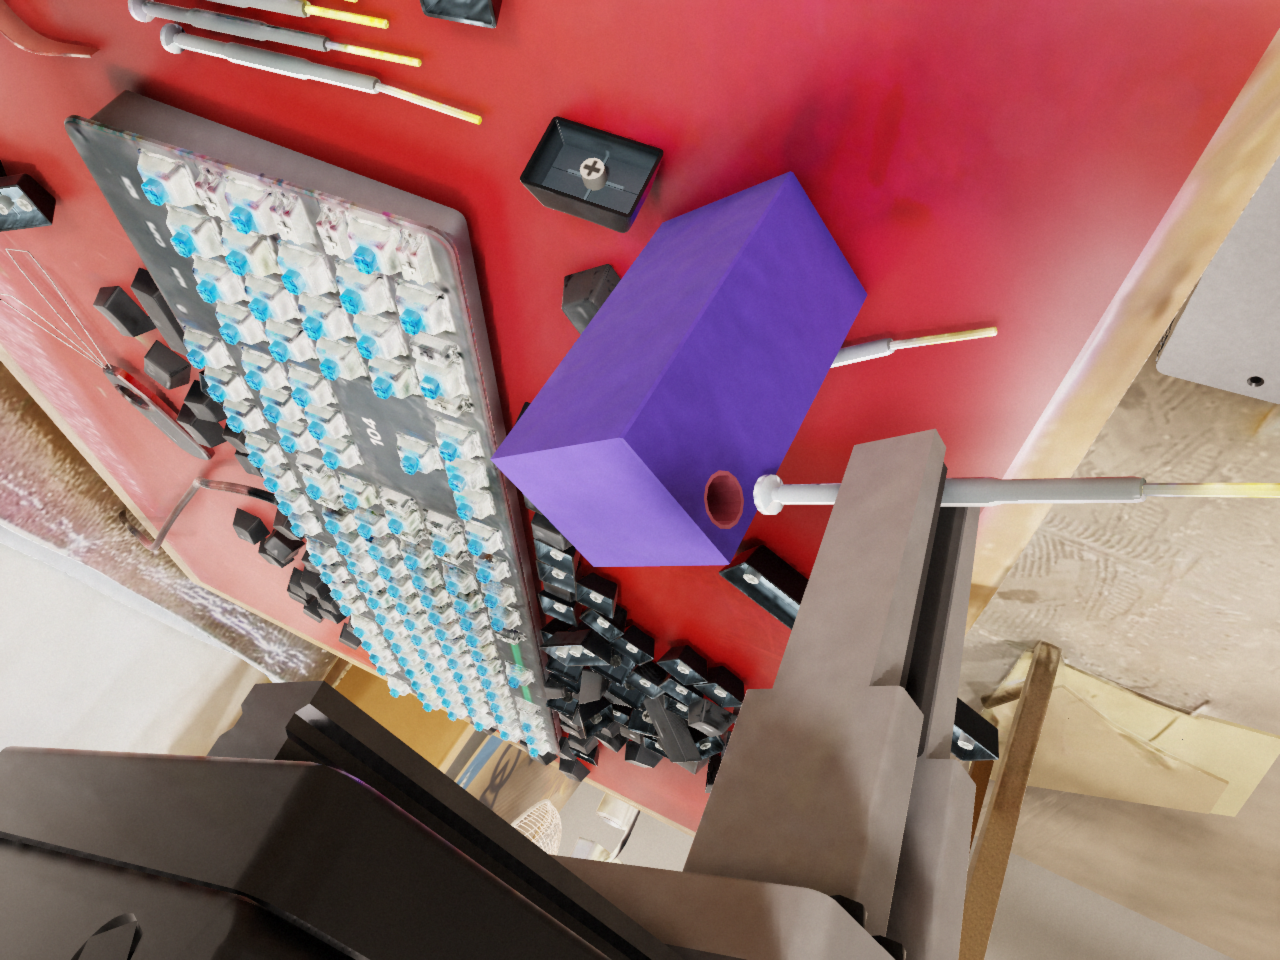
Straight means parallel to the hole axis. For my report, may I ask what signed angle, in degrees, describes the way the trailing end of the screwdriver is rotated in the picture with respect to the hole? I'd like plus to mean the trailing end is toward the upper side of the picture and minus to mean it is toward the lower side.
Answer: -3°

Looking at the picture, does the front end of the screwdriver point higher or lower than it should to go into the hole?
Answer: higher

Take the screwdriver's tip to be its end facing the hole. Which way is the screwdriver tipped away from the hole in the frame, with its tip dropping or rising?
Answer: rising

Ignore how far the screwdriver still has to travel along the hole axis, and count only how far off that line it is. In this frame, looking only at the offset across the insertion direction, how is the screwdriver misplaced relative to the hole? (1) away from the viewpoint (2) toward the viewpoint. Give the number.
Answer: 1
